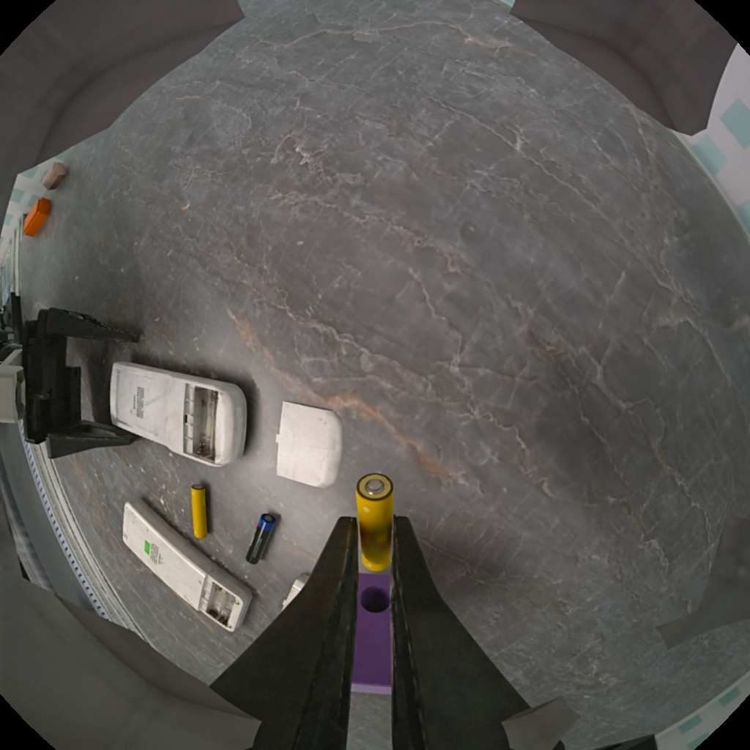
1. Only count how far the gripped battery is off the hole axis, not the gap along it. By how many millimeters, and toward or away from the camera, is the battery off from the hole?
5 mm toward the camera.

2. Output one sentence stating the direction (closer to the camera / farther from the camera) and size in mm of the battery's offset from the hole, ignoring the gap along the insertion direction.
The battery is 5 mm closer to the camera.
